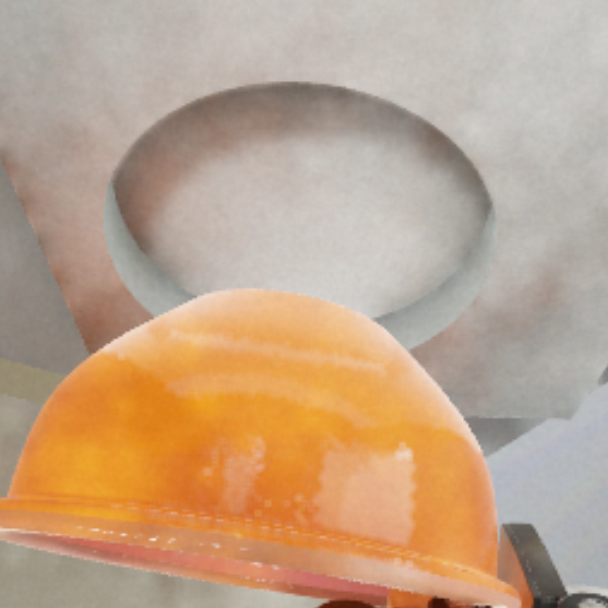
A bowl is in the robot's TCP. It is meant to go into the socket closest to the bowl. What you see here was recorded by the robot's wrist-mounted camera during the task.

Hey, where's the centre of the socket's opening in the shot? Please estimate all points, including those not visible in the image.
(300, 260)

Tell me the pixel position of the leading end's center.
(291, 338)

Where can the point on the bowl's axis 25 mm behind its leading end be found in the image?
(273, 450)

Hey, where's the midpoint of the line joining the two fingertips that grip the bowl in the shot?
(477, 561)

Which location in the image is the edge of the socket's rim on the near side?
(309, 82)

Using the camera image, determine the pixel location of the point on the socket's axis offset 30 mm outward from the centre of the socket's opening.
(294, 383)

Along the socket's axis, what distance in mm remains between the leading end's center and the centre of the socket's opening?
11.7 mm

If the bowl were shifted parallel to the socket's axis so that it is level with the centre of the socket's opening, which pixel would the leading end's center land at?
(293, 294)

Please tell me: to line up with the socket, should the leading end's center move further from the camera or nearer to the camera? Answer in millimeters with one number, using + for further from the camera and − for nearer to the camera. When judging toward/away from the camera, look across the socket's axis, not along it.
-10.8

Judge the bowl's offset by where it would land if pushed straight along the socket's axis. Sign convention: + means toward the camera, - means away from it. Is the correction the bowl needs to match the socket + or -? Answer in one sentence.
The correction is +.

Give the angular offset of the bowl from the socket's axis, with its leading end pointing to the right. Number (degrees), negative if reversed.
6

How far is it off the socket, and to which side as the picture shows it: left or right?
1.1 mm to the left

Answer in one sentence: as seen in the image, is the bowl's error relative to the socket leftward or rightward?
Its error is leftward.

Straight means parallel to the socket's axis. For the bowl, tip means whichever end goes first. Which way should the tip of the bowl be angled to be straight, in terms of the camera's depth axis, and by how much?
Away from the camera, 15°

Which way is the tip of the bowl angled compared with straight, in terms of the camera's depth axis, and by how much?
Toward the camera, 15°
